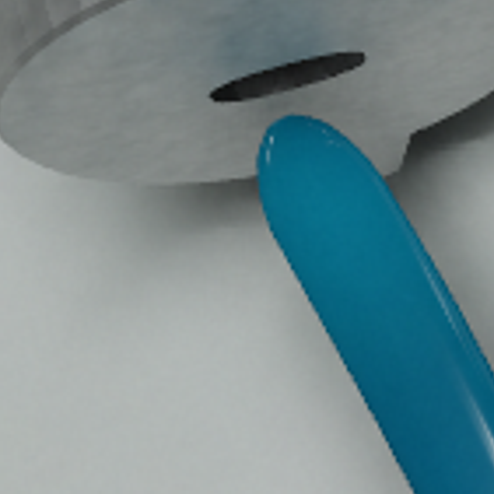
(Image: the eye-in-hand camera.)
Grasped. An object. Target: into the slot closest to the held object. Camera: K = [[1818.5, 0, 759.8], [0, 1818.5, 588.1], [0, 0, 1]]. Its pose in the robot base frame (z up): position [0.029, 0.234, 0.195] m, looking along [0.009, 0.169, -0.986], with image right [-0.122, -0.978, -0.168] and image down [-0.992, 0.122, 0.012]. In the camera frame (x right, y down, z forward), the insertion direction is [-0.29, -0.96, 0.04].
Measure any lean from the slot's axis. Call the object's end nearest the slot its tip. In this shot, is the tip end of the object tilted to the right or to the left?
It's tilted to the left.

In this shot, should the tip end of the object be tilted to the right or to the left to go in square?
It should be tilted to the right.

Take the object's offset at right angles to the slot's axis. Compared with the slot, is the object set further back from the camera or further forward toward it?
Further back

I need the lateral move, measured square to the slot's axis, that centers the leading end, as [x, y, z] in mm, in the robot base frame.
[0.5, -3.1, 3.8]

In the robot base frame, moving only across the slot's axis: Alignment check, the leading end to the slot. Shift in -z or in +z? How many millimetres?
+z, 3.8 mm

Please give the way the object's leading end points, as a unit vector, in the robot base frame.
[0.93, 0.36, 0.06]

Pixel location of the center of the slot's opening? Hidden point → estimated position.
(288, 77)

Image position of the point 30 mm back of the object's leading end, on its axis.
(432, 401)

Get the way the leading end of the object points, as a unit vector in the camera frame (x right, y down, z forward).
[-0.47, -0.88, 0.01]

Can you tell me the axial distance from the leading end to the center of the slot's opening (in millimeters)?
2.3 mm

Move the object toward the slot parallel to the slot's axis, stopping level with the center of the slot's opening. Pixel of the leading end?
(275, 99)

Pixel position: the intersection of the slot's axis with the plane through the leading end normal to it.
(295, 100)
